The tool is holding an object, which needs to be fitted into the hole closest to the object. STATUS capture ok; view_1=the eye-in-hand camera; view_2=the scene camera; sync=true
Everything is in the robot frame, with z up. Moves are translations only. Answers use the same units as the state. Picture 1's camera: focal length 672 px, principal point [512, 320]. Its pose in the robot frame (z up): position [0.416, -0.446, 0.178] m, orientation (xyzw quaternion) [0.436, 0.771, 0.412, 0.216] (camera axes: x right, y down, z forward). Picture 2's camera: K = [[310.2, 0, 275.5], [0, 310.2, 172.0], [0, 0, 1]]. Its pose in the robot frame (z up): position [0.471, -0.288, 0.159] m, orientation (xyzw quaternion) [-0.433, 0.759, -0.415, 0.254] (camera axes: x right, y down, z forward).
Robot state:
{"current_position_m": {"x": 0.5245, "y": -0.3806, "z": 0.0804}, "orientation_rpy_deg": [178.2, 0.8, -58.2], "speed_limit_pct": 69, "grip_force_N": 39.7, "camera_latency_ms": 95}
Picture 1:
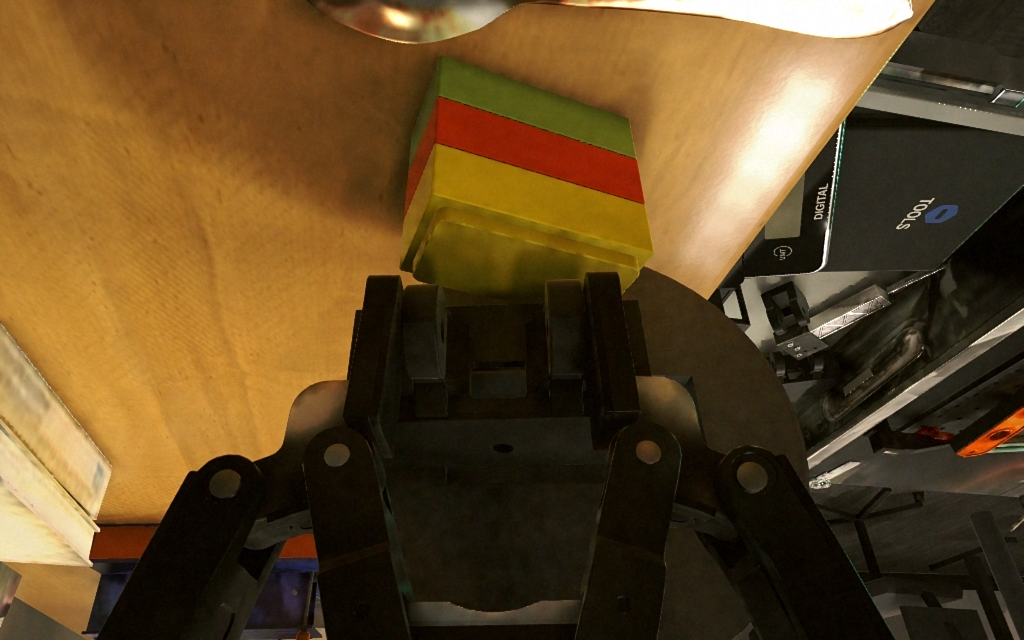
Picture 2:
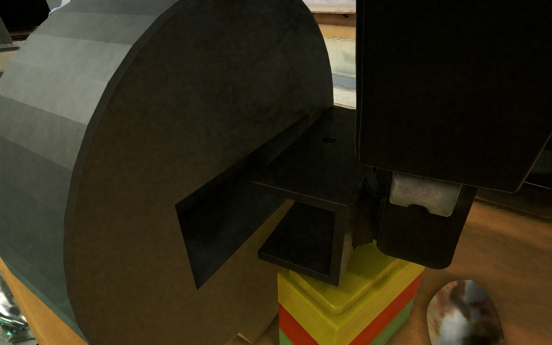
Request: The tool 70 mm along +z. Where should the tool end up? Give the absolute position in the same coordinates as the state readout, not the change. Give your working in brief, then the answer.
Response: Now at {"x": 0.5245, "y": -0.3806, "z": 0.0804}
Move by {"x": 0.0000, "y": 0.0000, "z": 0.0700}
x: 0.5245 + 0.0000 = 0.5245
y: -0.3806 + 0.0000 = -0.3806
z: 0.0804 + 0.0700 = 0.1504
Answer: {"x": 0.5245, "y": -0.3806, "z": 0.1504}
